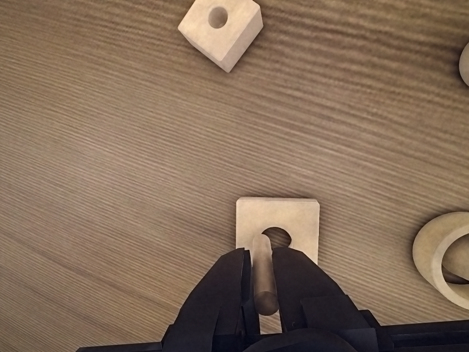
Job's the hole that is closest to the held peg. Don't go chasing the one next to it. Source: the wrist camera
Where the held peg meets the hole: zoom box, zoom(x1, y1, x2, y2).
zoom(210, 190, 310, 290)
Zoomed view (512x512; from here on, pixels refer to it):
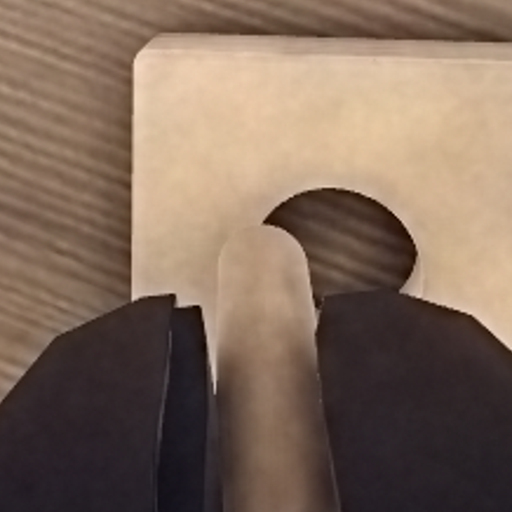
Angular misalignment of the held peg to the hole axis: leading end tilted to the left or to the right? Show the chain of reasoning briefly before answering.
Leading end at (262,263)
30 mm back along its center line: (274,432)
If it were straight, that would be at (222,413)
The difference has a component of 54.8 px to the right
At about 13.4 px/mm, that's 54.8 / 13.4 = 4.1 mm
Its rear end leans asin(4.1 / 30) = 8° that way, so its leading end points to the left
So: Left
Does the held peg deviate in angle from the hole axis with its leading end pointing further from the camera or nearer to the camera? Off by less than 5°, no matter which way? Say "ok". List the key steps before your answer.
If it were straight, the held peg would be seen about 23° from end-on
It's seen about 24° from end-on
Its rear end leans 24 - 23 = 1° further from the camera, so its leading end points nearer to the camera
So: ok
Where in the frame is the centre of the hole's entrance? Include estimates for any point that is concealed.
(333,272)
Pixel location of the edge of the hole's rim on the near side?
(349,191)
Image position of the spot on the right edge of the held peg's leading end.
(306,271)
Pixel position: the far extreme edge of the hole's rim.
(318,351)
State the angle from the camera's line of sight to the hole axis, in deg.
22°
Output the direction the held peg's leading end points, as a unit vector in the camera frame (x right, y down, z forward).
[0.09, -0.14, 0.99]
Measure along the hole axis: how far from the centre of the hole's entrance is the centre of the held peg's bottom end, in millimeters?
4.1 mm
